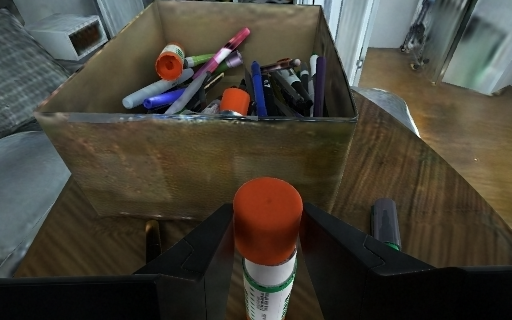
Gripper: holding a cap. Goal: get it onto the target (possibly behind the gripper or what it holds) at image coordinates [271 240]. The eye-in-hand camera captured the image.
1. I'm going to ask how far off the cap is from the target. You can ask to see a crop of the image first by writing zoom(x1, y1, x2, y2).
zoom(210, 190, 310, 290)
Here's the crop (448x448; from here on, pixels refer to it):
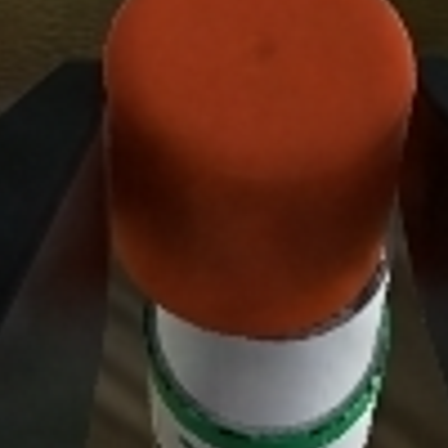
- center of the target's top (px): (273, 224)
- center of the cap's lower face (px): (248, 207)
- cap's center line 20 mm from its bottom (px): (258, 71)
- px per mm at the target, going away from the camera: 9.6
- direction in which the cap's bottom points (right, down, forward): [-0.02, 0.75, 0.67]
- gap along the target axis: 2.6 mm
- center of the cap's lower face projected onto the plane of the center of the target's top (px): (247, 221)
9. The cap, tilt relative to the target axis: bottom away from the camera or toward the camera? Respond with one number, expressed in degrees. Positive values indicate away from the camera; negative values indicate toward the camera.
-3
